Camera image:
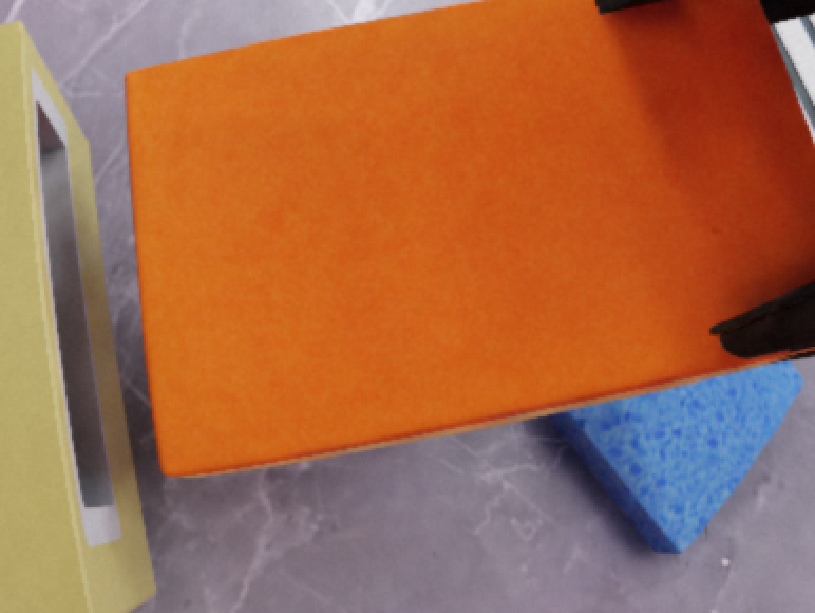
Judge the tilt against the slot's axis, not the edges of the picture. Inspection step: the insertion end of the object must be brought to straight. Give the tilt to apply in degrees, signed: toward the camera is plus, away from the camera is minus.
10°

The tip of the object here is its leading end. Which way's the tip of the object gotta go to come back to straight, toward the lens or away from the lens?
Toward

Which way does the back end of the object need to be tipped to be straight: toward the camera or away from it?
The back end needs to be tipped away from the camera.

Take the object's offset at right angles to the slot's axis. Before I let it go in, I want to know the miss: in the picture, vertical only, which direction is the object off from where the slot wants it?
Up
